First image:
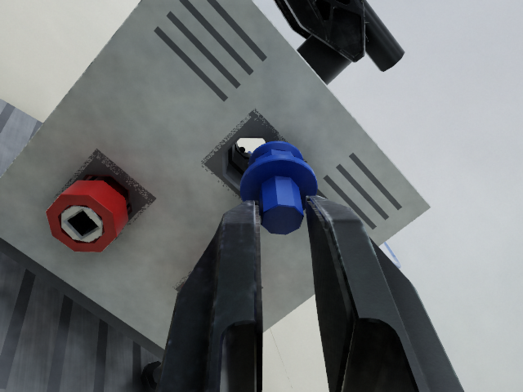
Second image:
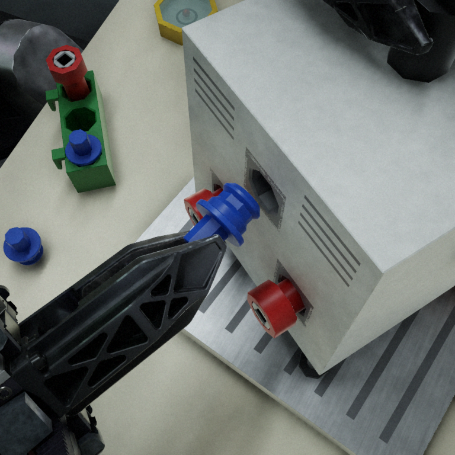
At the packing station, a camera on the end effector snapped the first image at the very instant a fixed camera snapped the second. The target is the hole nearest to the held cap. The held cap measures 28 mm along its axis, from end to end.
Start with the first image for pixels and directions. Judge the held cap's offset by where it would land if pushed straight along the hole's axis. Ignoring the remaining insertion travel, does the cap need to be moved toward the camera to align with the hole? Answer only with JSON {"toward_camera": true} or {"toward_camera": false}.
{"toward_camera": false}

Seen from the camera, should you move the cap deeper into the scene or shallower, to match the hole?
Deeper

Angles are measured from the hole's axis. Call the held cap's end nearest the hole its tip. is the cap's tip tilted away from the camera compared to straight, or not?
no

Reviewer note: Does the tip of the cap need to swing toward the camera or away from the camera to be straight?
The tip needs to swing 17° away from the camera.

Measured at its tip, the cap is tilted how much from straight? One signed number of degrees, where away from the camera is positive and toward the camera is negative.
-17°

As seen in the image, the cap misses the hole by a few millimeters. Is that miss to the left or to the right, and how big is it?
To the right, 8.4 mm

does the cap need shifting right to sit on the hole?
no
